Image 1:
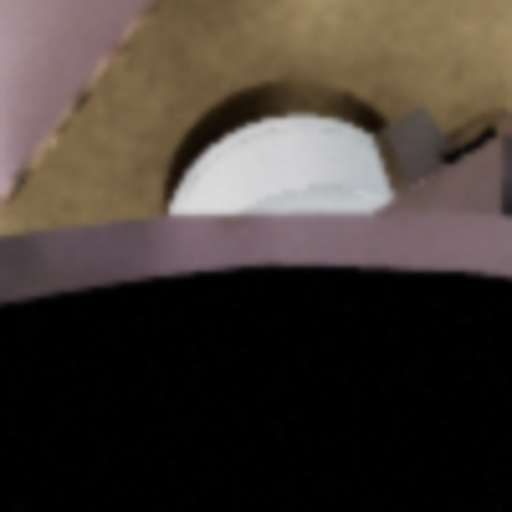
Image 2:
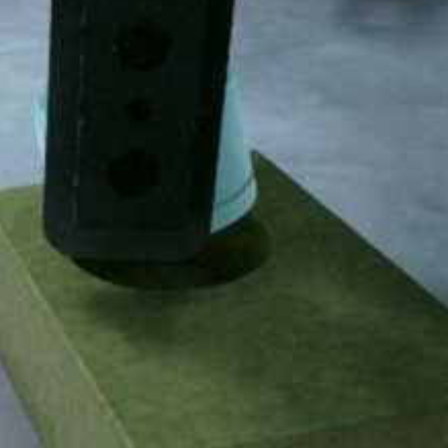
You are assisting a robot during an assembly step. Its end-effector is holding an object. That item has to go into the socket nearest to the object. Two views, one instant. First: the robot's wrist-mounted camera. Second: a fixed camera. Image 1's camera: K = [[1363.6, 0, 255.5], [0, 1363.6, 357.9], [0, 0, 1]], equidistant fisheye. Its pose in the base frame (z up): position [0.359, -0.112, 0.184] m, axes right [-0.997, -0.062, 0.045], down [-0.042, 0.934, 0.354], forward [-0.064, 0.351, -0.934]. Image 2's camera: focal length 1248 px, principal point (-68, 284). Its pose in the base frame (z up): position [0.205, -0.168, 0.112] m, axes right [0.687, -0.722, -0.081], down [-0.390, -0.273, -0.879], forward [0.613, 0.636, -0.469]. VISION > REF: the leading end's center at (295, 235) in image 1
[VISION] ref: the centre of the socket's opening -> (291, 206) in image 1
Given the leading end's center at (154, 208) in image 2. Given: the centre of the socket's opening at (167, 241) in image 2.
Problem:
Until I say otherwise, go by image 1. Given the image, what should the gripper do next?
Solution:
Swing the object's back end 10° to the near side, pivoting on its leading end. Shift the object 2.1 mm to the near side. Then push it straight in.

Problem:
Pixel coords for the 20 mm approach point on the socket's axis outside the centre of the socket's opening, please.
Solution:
(304, 254)

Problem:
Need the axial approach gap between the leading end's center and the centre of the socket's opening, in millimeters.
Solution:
4.9

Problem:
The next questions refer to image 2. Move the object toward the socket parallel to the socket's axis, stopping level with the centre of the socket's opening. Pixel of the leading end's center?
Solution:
(154, 238)

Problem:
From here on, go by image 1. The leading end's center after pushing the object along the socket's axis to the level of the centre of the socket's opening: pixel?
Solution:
(292, 224)

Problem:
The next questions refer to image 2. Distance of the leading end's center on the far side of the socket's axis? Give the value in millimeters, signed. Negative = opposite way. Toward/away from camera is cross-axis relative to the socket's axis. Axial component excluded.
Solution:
1.0
